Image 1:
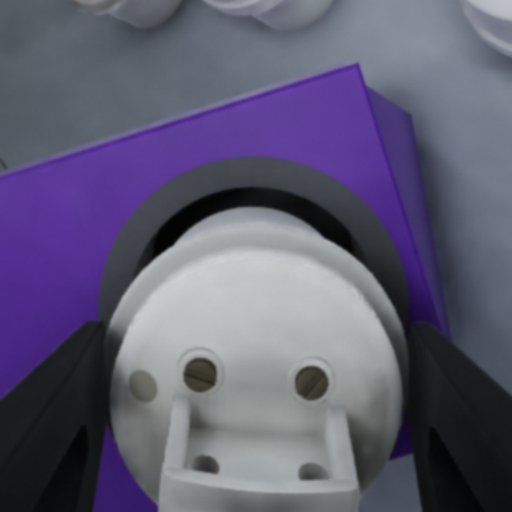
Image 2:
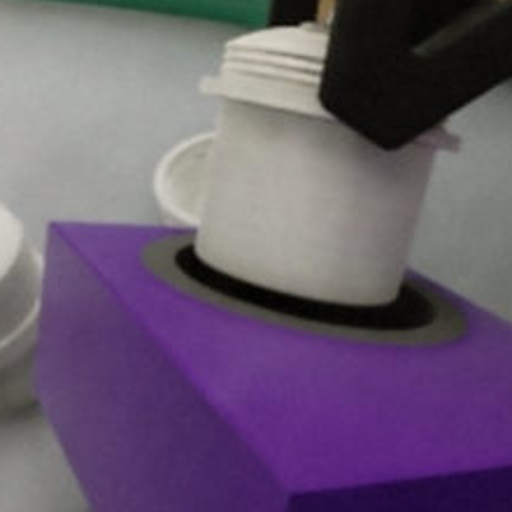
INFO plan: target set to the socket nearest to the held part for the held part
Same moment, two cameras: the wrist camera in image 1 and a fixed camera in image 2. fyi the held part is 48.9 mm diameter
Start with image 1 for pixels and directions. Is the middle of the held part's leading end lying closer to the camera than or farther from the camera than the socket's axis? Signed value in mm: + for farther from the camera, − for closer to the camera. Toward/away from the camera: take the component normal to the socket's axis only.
-3
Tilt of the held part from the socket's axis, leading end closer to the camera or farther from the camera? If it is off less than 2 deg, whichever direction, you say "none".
none
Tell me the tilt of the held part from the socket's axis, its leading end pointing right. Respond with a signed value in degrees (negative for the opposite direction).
-1
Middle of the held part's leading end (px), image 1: (251, 300)
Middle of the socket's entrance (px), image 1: (253, 311)
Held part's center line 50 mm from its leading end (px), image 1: (258, 444)
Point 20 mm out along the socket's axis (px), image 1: (252, 352)
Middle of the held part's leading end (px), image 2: (295, 271)
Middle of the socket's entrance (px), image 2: (306, 279)
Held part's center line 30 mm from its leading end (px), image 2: (329, 120)
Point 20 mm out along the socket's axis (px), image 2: (328, 179)
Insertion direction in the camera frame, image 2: [-0.15, 0.89, 0.44]
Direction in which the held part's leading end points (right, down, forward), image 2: [-0.17, 0.89, 0.41]
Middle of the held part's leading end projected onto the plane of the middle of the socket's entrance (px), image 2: (294, 277)
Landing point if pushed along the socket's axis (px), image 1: (251, 298)
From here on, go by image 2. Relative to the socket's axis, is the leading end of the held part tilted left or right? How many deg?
Left, 1 deg
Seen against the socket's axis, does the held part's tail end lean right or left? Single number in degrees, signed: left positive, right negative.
-1
